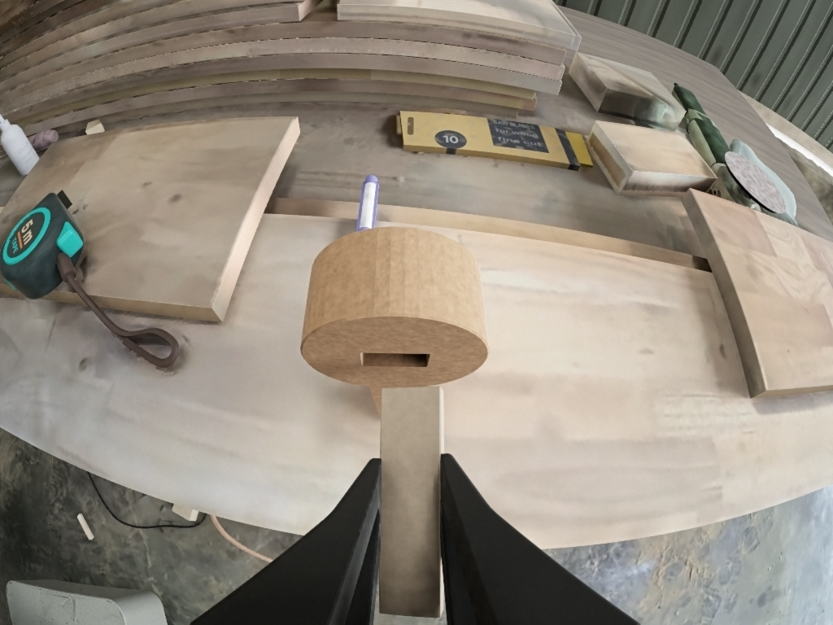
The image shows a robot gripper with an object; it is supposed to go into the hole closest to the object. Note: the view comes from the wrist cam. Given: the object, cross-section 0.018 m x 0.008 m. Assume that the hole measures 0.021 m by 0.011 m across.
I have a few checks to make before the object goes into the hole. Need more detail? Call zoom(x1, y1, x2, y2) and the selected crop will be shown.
zoom(250, 290, 580, 620)
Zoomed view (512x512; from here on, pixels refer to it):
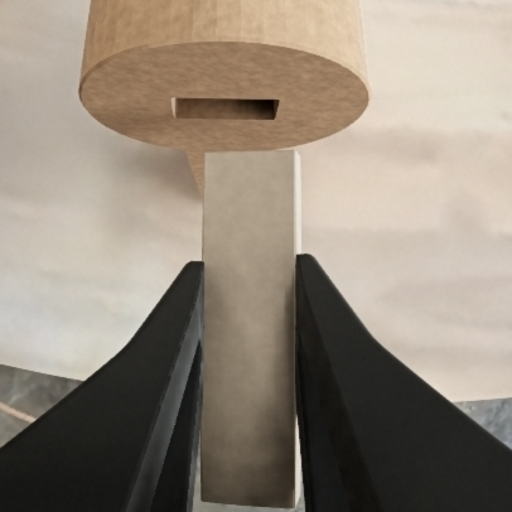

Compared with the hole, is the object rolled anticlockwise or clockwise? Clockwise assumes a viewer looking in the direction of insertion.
Anticlockwise

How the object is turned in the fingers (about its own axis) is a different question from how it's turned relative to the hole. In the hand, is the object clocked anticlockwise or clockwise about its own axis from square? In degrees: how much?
Anticlockwise, 11 deg

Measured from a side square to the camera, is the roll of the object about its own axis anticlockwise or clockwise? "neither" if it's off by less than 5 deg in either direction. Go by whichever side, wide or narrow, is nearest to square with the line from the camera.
Anticlockwise

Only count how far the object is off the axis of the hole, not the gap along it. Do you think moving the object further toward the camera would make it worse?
No

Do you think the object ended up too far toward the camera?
No

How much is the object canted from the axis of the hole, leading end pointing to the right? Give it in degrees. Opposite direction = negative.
1

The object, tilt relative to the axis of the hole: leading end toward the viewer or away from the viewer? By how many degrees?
Toward, 7 deg

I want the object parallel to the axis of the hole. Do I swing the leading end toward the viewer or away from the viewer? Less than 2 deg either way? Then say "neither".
Away
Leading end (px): (252, 154)
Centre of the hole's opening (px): (224, 109)
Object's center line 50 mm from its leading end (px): (251, 407)
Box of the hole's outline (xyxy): [170, 97, 280, 119]
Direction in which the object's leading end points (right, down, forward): [0.00, -0.93, 0.37]
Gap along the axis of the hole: 9 mm
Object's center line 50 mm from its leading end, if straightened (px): (256, 412)
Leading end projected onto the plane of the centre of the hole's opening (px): (252, 112)
